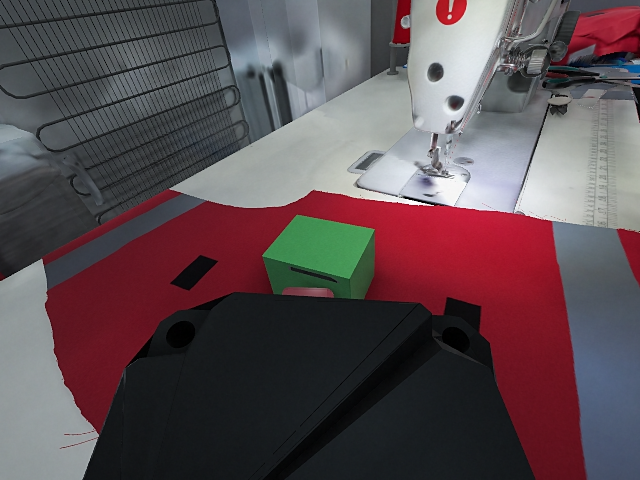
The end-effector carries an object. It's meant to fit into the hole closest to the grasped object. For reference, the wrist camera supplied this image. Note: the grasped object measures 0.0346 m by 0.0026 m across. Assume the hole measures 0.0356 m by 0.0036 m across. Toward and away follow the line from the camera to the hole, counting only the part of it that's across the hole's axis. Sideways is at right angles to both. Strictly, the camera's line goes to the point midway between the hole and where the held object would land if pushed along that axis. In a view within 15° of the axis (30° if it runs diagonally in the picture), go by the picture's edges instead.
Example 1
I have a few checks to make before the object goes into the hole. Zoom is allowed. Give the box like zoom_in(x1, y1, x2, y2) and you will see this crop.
zoom_in(270, 240, 370, 340)
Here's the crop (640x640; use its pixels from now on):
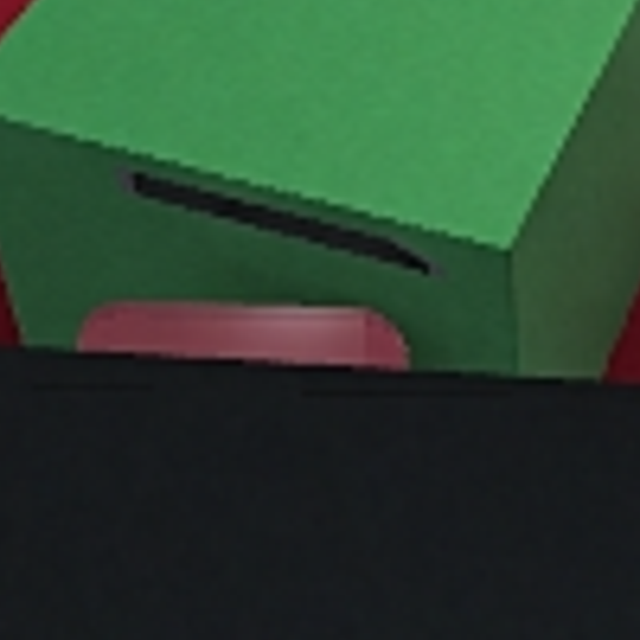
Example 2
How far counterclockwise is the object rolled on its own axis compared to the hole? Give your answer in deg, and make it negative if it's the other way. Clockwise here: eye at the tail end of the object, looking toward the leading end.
-11
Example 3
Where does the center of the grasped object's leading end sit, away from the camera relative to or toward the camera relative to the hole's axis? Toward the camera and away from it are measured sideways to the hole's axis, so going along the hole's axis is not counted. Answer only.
Away
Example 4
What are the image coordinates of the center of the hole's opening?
x=275, y=220
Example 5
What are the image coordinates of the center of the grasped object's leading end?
x=244, y=312
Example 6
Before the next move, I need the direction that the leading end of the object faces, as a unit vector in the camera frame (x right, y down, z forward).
[-0.01, -0.69, 0.73]
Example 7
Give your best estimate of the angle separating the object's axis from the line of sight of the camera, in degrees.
53°
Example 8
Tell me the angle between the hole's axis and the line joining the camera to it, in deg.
54°
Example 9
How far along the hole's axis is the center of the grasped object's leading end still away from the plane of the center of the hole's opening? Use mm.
7.6 mm
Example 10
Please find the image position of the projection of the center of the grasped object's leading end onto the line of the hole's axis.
x=244, y=270
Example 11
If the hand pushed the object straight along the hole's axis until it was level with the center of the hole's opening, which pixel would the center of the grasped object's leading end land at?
x=275, y=262
